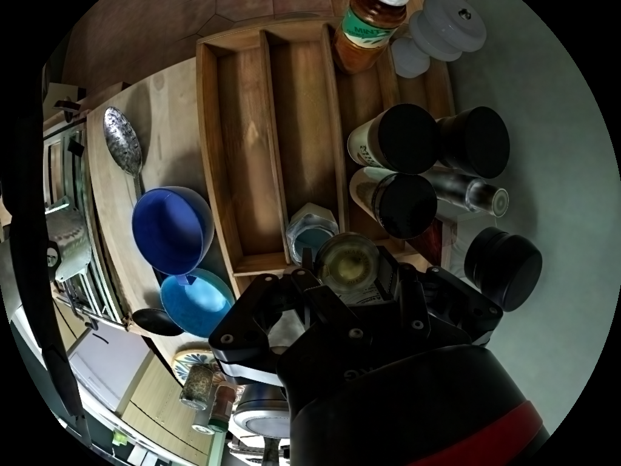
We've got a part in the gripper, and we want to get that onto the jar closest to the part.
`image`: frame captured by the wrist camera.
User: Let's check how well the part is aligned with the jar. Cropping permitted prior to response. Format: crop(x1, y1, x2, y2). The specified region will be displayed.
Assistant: crop(250, 170, 430, 350)
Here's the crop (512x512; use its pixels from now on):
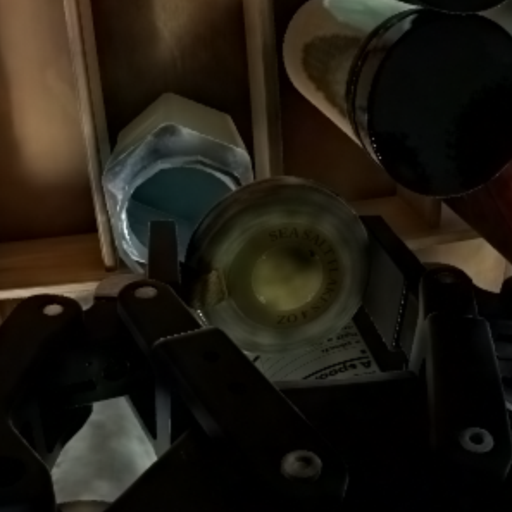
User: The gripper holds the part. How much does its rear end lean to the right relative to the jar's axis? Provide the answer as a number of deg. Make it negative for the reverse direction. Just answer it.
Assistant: +1
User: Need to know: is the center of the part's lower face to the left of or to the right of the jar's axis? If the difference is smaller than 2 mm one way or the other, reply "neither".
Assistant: Right
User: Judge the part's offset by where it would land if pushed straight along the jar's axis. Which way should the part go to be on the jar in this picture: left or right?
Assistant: left
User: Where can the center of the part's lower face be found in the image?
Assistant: (277, 266)
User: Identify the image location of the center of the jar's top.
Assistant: (187, 229)
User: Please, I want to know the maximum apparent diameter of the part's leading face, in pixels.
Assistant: 187
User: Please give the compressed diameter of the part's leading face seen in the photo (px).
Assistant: 167
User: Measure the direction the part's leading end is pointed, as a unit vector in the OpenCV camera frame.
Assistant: [-0.04, -0.27, 0.96]
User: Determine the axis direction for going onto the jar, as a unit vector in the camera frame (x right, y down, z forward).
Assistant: [-0.04, -0.33, 0.94]
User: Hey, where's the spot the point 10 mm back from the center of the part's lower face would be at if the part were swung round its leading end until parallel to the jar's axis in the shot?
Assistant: (285, 285)
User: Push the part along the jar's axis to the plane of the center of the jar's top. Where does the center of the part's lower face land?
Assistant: (261, 228)
